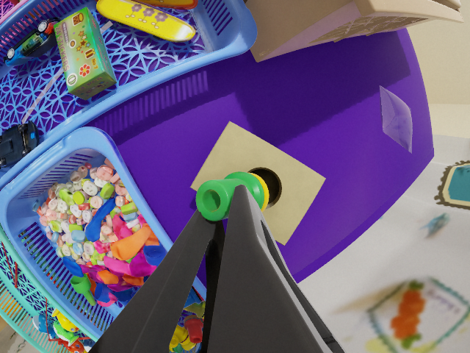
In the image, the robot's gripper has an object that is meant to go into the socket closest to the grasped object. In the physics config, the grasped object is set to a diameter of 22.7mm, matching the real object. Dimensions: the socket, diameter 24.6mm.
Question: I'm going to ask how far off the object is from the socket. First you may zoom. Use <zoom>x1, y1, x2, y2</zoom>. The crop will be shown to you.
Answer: <zoom>180, 140, 290, 250</zoom>
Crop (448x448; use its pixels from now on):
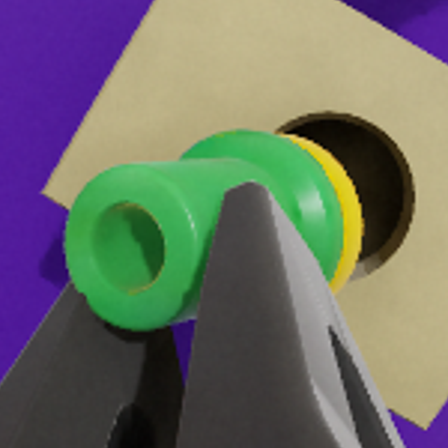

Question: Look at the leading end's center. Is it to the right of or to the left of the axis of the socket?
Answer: Left

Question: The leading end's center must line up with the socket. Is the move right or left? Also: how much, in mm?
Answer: Right, 6 mm

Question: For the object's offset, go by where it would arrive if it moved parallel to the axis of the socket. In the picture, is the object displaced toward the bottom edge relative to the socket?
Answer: Yes

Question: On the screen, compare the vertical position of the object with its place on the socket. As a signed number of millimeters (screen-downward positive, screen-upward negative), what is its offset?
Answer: +3 mm

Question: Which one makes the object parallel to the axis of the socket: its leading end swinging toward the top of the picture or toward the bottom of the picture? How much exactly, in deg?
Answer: 0°

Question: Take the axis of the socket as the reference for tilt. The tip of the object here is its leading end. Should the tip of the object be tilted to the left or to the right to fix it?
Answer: The tip should be tilted to the left.

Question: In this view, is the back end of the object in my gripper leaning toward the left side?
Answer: Yes
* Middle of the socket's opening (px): (328, 198)
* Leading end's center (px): (276, 225)
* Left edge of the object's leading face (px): (197, 222)
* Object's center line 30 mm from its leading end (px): (134, 247)
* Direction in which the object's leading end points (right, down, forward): [0.49, 0.01, 0.87]

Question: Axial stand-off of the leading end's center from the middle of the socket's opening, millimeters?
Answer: Hard to tell when looking along the axis: roughly 11 to 24 mm. A look from the side would help.
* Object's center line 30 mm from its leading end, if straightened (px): (253, 249)
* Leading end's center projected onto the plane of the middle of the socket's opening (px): (285, 216)
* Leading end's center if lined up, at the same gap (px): (327, 204)
